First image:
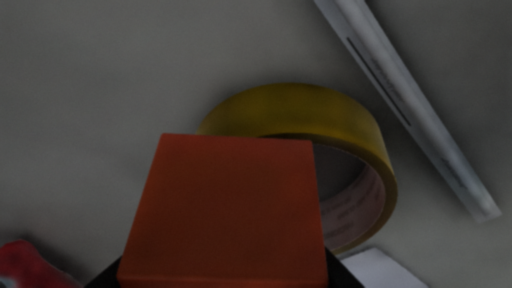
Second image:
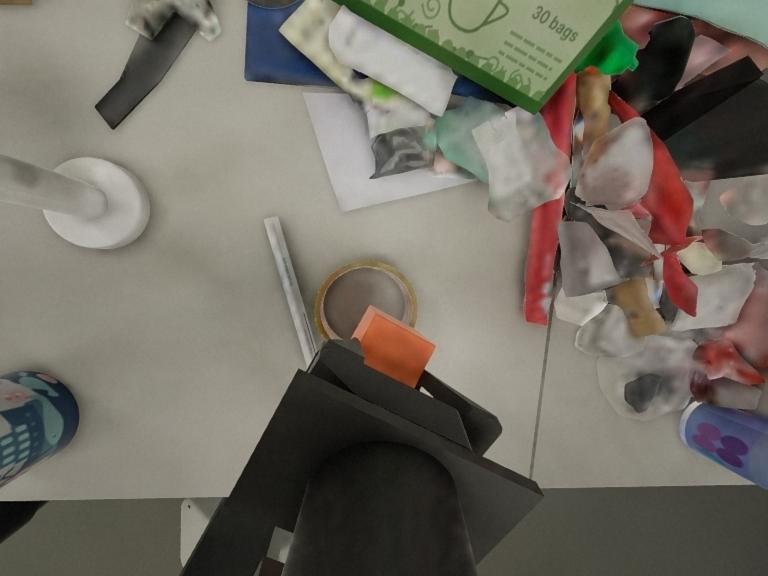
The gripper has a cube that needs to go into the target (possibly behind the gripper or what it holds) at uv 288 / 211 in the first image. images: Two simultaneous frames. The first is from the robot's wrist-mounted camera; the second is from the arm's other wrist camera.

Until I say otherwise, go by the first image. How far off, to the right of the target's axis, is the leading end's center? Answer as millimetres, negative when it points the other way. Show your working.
Leading end at (235, 186), target at (288, 211)
Gap along the axis ≈ 4.9 mm
Pushed straight in, it lands at (235, 176)
Its miss has a component of 52.4 px to the left
Scale that way ≈ 2.54 px/mm
Offset = 52.4 / 2.54 = 20.6 mm
Answer: -20.6
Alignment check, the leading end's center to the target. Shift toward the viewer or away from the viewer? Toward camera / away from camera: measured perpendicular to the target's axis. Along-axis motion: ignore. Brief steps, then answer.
Leading end at (235, 186), target at (288, 211)
Gap along the axis ≈ 4.9 mm
Pushed straight in, it lands at (235, 176)
Its miss has a component of 35.2 px toward the viewer
Scale that way ≈ 1.65 px/mm
Offset = 35.2 / 1.65 = 21.3 mm
Answer: Away
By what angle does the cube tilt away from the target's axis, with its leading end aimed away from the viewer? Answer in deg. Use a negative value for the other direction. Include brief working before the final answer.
If it were straight, the cube would be seen about 49° from end-on
It's seen about 49° from end-on
Its tail end leans 49 - 49 = 0°
Answer: 0
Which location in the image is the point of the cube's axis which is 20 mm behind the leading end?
(232, 233)
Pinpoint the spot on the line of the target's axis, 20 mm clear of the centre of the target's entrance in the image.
(292, 254)
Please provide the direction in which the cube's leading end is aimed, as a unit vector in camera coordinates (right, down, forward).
[0.00, -0.68, 0.73]
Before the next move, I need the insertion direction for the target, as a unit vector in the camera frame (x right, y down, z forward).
[0.00, -0.67, 0.74]
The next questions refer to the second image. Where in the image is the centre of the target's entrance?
(367, 310)
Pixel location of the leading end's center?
(379, 343)
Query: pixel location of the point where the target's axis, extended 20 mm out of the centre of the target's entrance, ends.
(368, 313)
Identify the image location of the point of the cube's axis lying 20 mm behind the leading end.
(382, 350)
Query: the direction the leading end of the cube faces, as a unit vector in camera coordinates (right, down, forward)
[-0.13, -0.06, 0.99]
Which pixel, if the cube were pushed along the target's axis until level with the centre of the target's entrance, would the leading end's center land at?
(379, 342)
